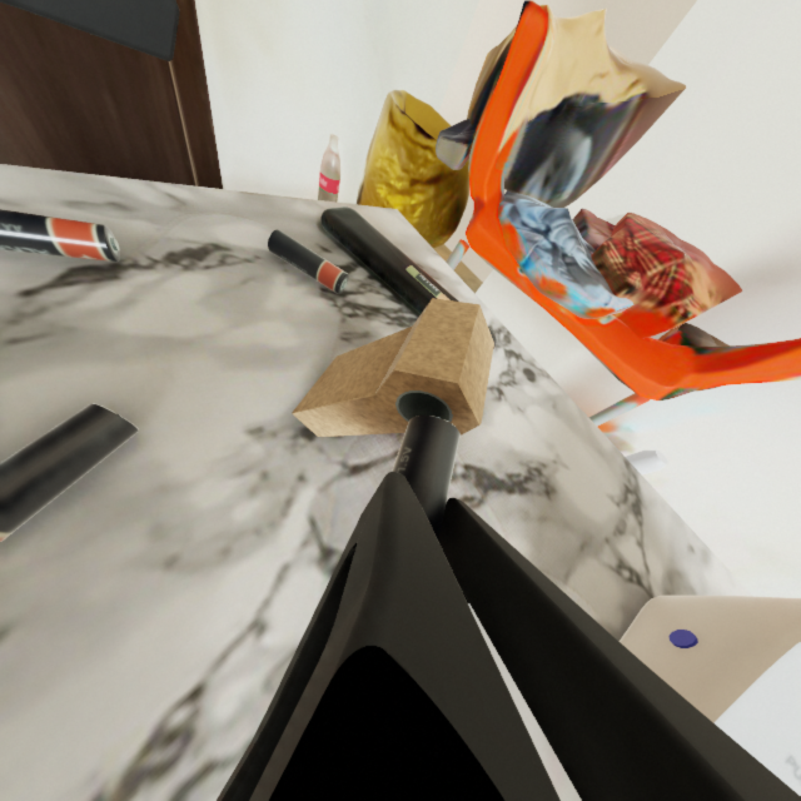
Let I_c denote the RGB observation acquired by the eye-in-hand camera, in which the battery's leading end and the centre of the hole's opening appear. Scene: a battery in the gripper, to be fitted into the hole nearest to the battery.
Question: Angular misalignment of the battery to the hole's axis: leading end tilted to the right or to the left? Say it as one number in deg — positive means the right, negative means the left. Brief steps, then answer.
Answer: Leading end at [434, 428]
10 mm back along its center line: [424, 463]
If it were straight, that would be at [424, 460]
The difference has a component of 1.4 px to the right
At about 4.13 px/mm, that's 1.4 / 4.13 = 0.3 mm
Its rear end leans asin(0.3 / 10) = 2° that way, so its leading end points to the left
Answer: -2

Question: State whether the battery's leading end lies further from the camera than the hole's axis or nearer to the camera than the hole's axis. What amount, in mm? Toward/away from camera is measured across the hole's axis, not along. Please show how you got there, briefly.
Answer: Leading end at [434, 428], hole at [423, 411]
Gap along the axis ≈ 5.6 mm
Pushed straight in, it lands at [439, 412]
Its miss has a component of 4.0 px nearer to the camera
Scale that way ≈ 2.14 px/mm
Offset = 4.0 / 2.14 = 1.9 mm
Answer: 1.9 mm nearer

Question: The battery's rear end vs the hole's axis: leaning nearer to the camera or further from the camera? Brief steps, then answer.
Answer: If it were straight, the battery would be seen about 56° from end-on
It's seen about 63° from end-on
Its rear end leans 63 - 56 = 7° further from the camera, so its leading end points nearer to the camera
Answer: Further

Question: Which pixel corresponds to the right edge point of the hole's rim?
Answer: [448, 420]

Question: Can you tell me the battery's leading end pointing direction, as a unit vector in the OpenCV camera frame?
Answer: [0.31, -0.81, 0.50]

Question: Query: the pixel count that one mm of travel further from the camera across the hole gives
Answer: 2.1
